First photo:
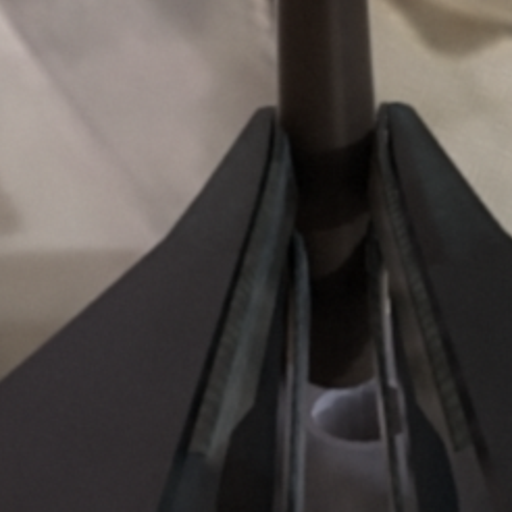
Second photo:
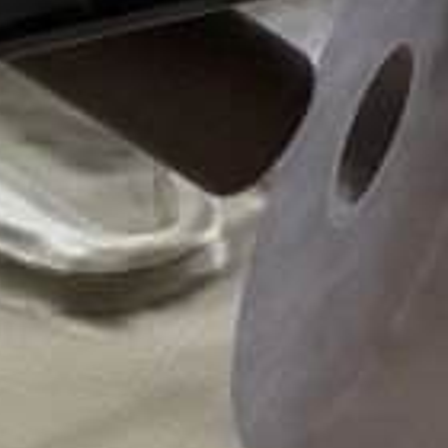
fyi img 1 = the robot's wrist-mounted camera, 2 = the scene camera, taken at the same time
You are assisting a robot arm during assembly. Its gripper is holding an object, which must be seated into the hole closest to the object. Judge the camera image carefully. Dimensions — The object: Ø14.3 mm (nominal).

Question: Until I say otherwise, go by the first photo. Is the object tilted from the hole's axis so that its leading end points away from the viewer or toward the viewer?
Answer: away
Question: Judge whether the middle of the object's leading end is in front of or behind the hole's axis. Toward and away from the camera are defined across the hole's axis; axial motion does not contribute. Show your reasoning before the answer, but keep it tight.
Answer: The first photo: leading end at (338, 360), hole at (364, 411)
The second photo: leading end at (273, 132), hole at (373, 127)
Let g be the gap along the axis, d the offset away from the first photo's camera, and s the offset to the right in the first photo
s ≈ -3.5 mm
In the first photo it looks 7.8 mm out along the axis: 0.78 g + 0.62 d + 0.01 s = 7.8
In the second photo it looks 3.5 mm across the axis (down is positive): 0.9 d - 0.45 s = 3.5
Solving: g = 8.3 mm, d = 2.1 mm
So: behind
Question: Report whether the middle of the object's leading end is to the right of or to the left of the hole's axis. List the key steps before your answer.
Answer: Leading end at (338, 360), hole at (364, 411)
Gap along the axis ≈ 8.3 mm
Pushed straight in, it lands at (340, 403)
Its miss has a component of 23.5 px to the left
Scale that way ≈ 6.76 px/mm
Offset = 23.5 / 6.76 = 3.5 mm
So: left
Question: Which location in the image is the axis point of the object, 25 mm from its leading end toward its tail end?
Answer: (332, 231)
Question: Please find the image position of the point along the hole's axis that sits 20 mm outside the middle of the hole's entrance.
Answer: (361, 301)
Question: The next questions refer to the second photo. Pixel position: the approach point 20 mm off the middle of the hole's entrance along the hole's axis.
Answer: (151, 40)
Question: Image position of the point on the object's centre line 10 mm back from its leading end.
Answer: (172, 69)
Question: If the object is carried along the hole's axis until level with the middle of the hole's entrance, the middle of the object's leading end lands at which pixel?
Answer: (364, 167)
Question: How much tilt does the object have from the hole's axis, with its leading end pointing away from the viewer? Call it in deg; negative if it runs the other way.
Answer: 6
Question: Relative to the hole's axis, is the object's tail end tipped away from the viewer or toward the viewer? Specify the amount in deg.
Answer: 6 deg toward
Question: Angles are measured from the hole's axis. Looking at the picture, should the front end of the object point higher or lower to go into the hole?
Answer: higher
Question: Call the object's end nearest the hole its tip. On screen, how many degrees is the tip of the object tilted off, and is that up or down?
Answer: 11°, down
